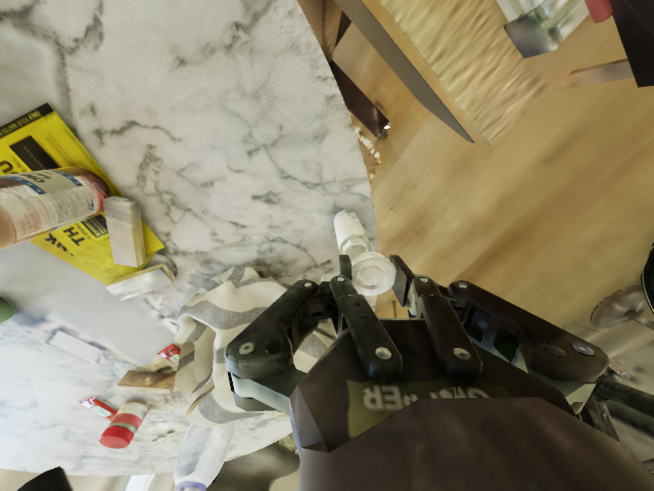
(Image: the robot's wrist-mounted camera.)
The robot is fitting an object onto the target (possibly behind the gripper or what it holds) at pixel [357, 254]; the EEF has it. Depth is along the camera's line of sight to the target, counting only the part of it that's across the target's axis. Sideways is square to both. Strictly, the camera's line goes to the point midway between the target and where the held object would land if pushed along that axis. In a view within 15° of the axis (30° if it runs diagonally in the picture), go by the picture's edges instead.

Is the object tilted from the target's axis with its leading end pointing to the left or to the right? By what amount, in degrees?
5 deg right
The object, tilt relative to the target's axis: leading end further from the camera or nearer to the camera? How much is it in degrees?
4 deg nearer
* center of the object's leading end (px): (369, 267)
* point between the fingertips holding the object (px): (367, 265)
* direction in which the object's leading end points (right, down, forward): [0.01, -0.54, 0.84]
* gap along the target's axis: 21.9 mm
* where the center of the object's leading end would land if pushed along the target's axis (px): (363, 253)
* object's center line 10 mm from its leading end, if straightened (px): (372, 274)
